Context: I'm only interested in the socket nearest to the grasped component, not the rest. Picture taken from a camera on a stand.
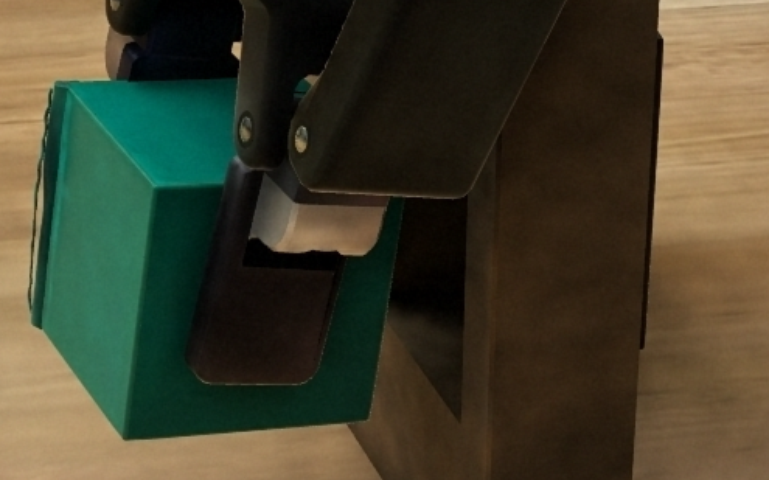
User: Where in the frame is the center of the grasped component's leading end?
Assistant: [335, 244]

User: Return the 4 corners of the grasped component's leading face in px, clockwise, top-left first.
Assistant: [301, 72], [410, 175], [370, 423], [268, 306]

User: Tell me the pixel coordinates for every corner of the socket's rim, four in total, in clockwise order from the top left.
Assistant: [377, 59], [468, 166], [460, 426], [373, 303]

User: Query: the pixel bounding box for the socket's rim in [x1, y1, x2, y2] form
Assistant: [373, 59, 468, 426]

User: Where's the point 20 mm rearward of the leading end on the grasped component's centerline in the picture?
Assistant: [226, 250]

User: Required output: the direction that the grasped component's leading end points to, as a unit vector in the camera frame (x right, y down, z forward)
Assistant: [0.89, -0.04, 0.45]

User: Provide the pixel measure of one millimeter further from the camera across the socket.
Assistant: 1.7

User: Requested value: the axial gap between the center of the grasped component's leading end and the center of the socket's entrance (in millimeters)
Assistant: 13.9

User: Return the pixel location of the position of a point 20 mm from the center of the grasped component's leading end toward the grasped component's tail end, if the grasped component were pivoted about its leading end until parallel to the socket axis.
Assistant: [221, 259]

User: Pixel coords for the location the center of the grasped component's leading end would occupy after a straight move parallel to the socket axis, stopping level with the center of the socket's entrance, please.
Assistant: [413, 234]

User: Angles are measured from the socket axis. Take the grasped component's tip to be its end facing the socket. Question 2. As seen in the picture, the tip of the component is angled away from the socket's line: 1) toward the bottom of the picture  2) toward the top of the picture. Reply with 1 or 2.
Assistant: 1

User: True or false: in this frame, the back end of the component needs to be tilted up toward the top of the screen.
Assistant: False

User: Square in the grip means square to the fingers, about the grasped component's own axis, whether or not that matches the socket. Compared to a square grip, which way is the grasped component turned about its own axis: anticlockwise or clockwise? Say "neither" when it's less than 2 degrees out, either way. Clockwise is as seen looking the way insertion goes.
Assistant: neither

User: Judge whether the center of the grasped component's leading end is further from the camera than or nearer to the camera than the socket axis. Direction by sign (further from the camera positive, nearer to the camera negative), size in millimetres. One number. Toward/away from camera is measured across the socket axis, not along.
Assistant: 2.5

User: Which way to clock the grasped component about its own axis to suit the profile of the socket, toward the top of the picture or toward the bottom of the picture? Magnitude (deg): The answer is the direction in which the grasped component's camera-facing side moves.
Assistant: 1 degree up

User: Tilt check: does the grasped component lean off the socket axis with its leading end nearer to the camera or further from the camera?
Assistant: Further
